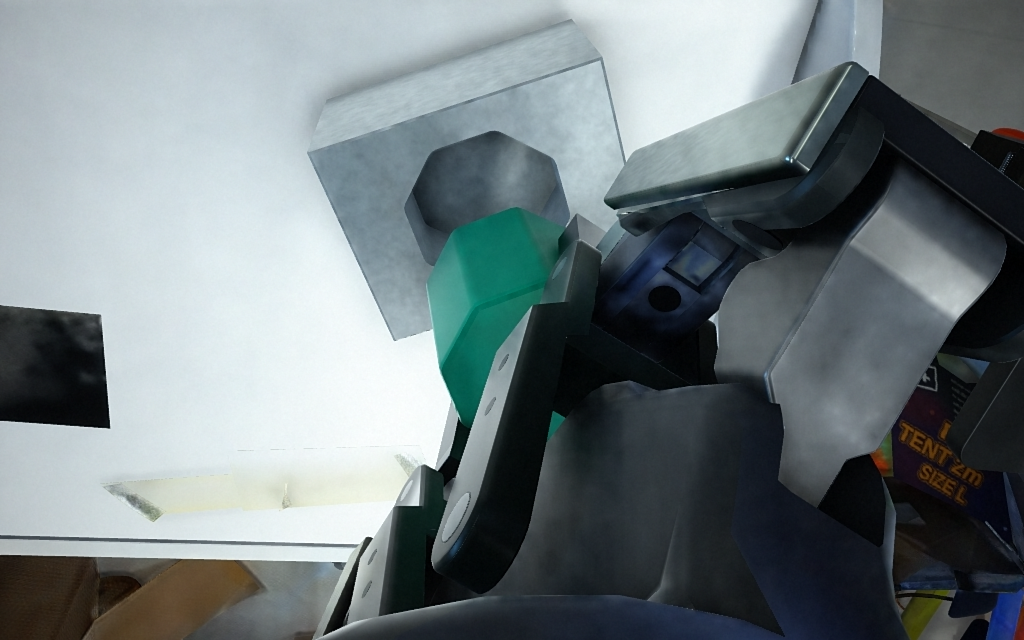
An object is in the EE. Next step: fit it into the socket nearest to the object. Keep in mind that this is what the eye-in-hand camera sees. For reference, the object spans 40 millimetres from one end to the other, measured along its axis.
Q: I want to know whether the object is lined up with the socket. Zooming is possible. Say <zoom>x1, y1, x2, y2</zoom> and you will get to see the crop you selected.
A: <zoom>380, 0, 760, 380</zoom>
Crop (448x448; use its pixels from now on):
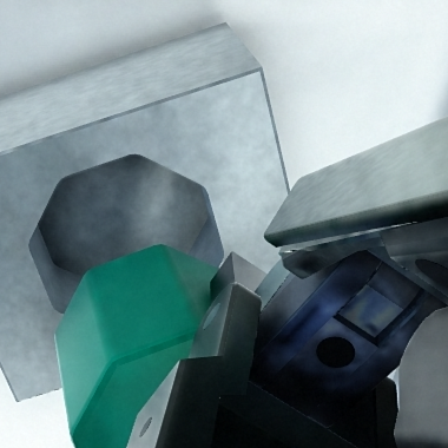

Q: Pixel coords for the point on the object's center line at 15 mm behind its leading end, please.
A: (164, 368)

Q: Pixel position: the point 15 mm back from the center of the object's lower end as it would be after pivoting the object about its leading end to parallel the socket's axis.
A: (159, 371)

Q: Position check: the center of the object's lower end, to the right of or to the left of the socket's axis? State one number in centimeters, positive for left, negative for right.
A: -0.17

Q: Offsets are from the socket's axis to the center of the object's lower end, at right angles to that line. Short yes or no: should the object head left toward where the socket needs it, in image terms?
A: Yes

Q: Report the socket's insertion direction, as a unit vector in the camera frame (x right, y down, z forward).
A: [-0.10, -0.52, 0.85]

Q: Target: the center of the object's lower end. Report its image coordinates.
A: (152, 334)

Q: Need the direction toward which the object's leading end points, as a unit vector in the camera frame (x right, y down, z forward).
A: [-0.17, -0.48, 0.86]

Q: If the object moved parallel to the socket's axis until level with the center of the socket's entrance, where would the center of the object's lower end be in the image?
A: (145, 299)

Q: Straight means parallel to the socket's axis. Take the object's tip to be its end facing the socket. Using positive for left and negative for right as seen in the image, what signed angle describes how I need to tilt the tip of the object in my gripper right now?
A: -4.4°

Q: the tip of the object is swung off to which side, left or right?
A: left

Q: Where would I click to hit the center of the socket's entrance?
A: (128, 250)

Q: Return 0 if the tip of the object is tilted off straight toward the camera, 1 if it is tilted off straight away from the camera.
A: 1

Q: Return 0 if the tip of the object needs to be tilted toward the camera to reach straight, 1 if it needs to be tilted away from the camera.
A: 0

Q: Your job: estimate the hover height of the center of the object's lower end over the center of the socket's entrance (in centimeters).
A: 1.64 cm

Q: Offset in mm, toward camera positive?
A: -12.6 mm
